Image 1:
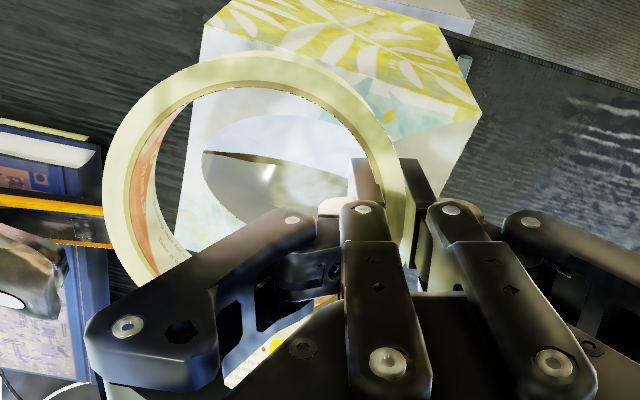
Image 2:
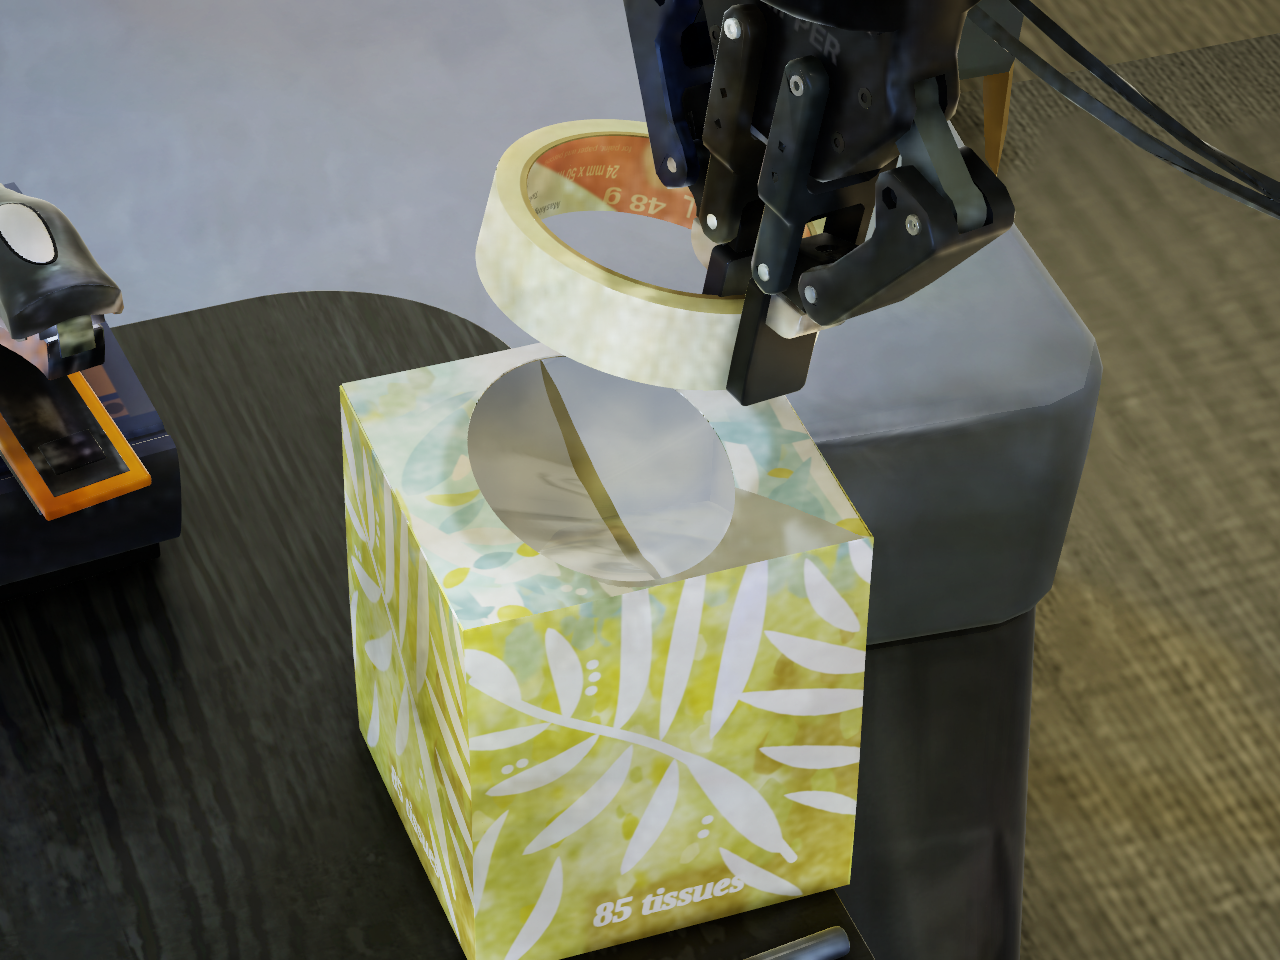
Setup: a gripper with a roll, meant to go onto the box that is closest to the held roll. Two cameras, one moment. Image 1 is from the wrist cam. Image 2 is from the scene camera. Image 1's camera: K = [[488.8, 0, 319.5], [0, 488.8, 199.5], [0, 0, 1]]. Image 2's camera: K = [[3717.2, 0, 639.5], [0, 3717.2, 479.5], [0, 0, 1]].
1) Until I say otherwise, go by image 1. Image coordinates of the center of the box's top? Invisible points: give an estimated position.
[308, 187]
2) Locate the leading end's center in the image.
[262, 187]
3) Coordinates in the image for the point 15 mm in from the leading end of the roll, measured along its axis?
[258, 202]
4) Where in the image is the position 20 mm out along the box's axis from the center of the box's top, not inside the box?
[303, 214]
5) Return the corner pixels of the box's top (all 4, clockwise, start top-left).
[203, 25], [483, 114], [382, 303], [170, 245]
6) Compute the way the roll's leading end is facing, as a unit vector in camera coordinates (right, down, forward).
[0.00, -0.35, 0.94]
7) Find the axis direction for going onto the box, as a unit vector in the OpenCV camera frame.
[0.08, -0.56, 0.82]
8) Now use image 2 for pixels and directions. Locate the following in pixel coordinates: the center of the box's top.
[600, 457]
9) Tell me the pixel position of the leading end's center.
[647, 290]
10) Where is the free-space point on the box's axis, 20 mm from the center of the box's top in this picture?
[599, 398]
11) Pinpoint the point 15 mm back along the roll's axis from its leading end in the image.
[661, 243]
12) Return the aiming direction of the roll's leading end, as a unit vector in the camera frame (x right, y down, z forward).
[-0.24, 0.80, 0.55]
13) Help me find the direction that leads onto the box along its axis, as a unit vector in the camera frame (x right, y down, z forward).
[0.00, 0.78, 0.62]
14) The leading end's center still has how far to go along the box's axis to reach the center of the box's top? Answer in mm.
38.0 mm
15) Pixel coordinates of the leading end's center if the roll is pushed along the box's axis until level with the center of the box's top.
[647, 403]
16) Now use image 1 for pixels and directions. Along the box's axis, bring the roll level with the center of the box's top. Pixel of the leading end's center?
[279, 138]
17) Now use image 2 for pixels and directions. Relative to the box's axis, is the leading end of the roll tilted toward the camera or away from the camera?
Toward
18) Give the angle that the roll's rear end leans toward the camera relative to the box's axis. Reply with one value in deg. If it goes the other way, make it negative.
-4
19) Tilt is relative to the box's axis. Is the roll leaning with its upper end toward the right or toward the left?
Its upper end is leaning toward the right.
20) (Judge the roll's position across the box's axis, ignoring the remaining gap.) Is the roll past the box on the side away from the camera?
Yes
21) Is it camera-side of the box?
No.
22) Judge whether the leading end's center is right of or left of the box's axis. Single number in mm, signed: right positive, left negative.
12.7
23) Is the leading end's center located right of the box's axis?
Yes
